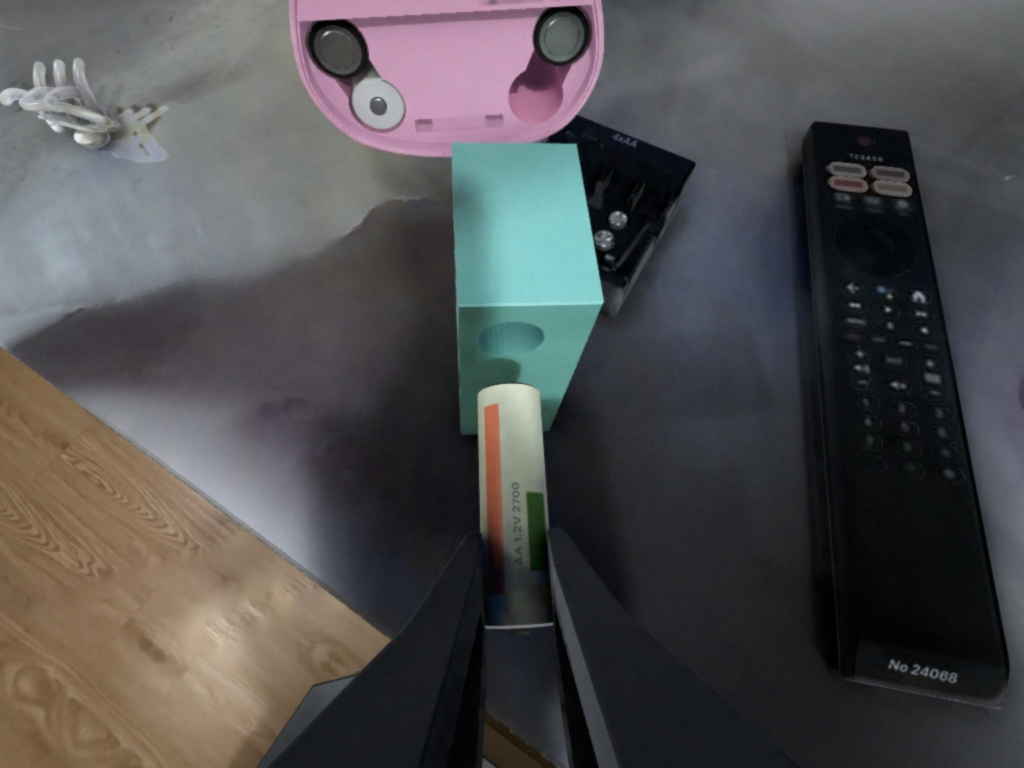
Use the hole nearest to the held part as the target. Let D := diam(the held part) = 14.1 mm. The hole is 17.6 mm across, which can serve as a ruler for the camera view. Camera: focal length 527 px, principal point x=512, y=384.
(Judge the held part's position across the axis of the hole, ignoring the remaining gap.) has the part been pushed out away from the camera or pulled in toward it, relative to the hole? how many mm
pulled in toward the camera, 10 mm
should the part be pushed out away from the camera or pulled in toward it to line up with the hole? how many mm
pushed out away from the camera, 10 mm
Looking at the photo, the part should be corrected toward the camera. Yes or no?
No
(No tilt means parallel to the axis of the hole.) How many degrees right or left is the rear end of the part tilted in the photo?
2° left.
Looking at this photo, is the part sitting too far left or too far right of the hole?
It's sitting too far left.
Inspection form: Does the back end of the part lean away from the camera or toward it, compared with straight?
The back end leans 3° away from the camera.
